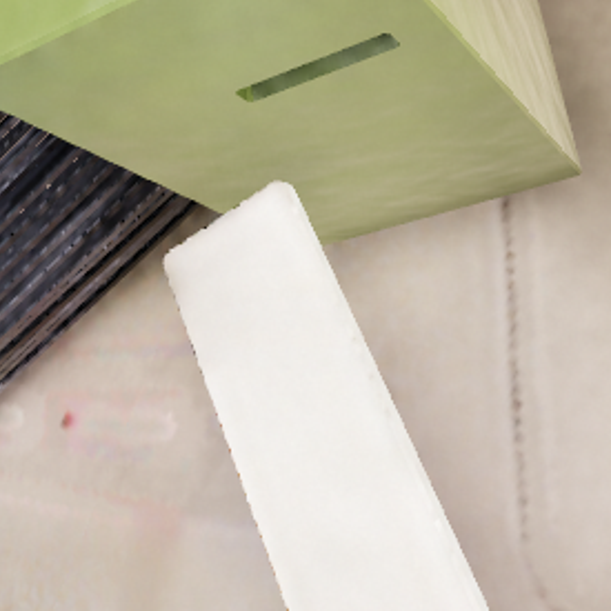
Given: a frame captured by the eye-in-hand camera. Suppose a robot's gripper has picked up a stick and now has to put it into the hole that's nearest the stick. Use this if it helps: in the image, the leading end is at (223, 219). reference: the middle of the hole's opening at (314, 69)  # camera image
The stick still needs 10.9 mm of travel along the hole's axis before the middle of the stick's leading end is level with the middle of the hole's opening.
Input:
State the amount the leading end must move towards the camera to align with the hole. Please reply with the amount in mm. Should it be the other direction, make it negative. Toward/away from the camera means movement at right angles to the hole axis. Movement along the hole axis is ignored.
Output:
12.7
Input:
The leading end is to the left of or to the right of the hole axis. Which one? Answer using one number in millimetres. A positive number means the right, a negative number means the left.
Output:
-11.3
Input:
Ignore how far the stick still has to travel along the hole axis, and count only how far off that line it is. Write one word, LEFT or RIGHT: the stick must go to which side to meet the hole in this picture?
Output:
RIGHT
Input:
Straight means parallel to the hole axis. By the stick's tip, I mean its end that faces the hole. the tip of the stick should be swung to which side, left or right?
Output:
right
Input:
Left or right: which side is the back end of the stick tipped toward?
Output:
Right
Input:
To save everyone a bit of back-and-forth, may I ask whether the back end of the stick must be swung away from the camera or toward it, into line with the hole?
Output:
Away
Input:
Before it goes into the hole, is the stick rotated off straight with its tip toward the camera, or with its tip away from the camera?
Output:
It's rotated with its tip away from the camera.
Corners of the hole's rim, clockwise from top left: (233, 92), (387, 31), (402, 45), (249, 103)
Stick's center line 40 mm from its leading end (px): (376, 590)
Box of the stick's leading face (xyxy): [157, 174, 291, 259]
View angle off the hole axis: 59.8 deg
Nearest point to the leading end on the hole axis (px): (325, 164)
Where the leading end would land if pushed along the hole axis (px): (218, 132)
